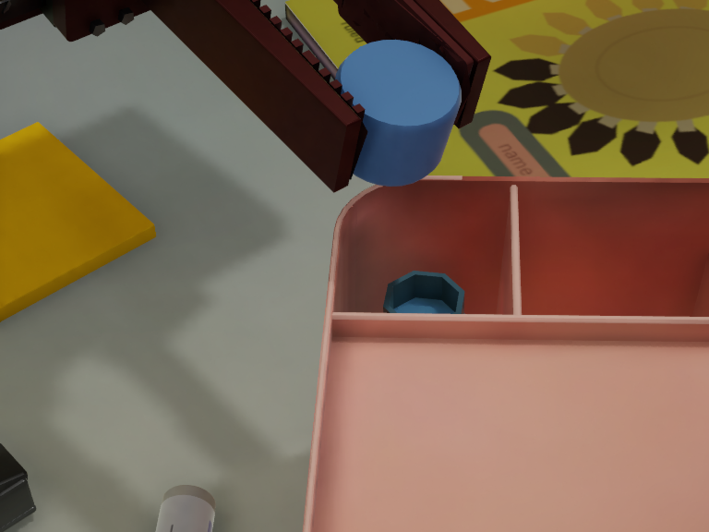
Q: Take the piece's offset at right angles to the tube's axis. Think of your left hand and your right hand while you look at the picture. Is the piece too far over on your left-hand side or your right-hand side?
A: It's too far over on the left-hand side.

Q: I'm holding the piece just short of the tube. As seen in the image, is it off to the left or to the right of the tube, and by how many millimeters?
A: To the left, 9 mm

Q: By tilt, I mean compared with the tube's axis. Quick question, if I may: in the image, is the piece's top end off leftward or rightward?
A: It is off 9° rightward.

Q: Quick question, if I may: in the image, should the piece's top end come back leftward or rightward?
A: It should come back 9° leftward.

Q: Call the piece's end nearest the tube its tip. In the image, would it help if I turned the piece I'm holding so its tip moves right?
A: Yes

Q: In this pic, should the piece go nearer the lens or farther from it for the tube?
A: Nearer

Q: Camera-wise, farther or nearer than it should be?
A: Farther

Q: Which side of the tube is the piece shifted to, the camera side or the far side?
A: The far side, 4 mm.

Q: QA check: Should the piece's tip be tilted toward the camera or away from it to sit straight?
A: The tip should be tilted 9° toward the camera.
